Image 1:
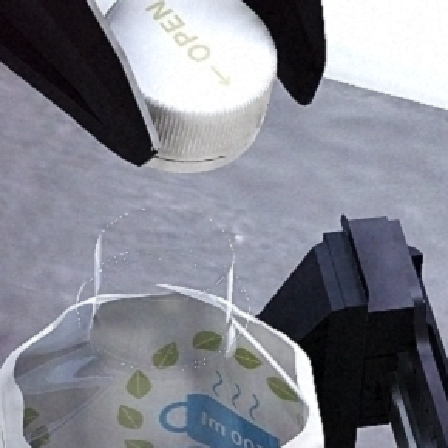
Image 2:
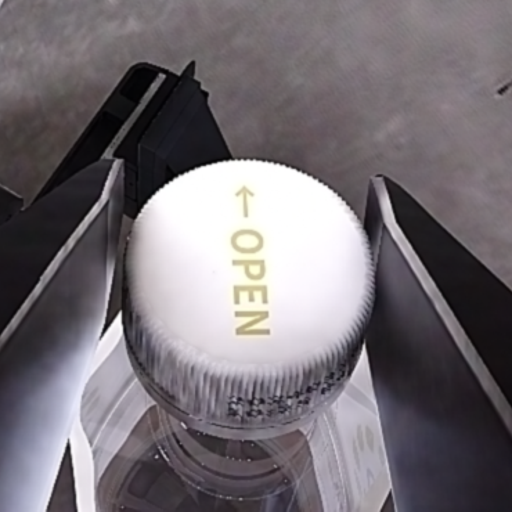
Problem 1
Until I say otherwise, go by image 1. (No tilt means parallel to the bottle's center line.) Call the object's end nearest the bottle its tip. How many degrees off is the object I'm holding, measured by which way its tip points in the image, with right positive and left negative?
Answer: -7.8°
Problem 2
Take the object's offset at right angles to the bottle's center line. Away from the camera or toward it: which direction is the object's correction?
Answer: Toward the camera.
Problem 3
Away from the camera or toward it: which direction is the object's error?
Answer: Away from the camera.
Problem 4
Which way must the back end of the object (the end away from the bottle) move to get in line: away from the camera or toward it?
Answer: Away from the camera
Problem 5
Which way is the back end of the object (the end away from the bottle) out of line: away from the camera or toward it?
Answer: Toward it
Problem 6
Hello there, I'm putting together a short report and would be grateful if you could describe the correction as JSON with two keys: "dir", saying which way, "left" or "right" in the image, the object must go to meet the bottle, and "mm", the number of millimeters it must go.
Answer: {"dir": "left", "mm": 1.0}
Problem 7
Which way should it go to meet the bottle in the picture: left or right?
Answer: Left
